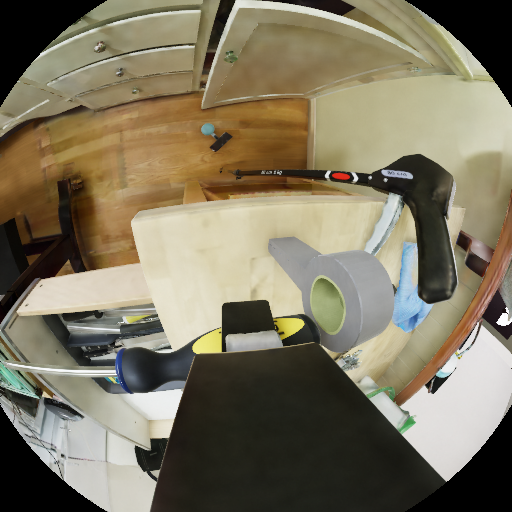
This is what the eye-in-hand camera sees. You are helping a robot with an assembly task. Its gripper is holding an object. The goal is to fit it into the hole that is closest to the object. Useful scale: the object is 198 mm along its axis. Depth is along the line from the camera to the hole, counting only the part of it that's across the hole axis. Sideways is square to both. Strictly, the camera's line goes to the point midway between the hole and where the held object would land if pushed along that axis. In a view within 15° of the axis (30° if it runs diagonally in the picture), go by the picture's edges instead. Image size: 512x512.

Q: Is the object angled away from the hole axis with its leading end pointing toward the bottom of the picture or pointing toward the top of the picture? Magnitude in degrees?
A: Up, 1°

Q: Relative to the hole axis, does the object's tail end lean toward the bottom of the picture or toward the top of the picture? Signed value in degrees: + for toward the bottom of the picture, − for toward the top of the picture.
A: 1

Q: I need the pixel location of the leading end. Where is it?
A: [313, 333]

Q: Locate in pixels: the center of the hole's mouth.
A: [325, 305]

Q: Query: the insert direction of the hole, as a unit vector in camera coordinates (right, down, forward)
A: [0.95, -0.12, 0.29]

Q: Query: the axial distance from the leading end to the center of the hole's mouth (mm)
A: 8.9 mm

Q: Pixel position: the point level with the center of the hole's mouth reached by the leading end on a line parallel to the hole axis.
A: [326, 328]

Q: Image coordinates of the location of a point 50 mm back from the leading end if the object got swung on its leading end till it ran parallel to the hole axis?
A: [217, 357]
